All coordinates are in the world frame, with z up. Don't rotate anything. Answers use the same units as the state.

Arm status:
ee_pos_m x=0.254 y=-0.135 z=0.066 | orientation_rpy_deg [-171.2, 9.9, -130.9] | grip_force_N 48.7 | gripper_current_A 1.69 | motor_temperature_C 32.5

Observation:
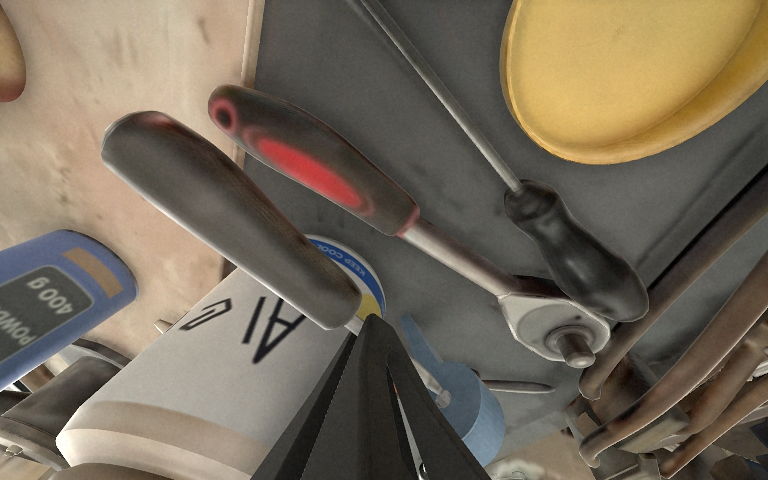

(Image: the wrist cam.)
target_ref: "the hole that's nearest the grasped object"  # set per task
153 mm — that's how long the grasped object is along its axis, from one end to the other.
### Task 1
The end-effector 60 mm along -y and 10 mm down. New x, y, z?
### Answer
x=0.254 y=-0.195 z=0.056
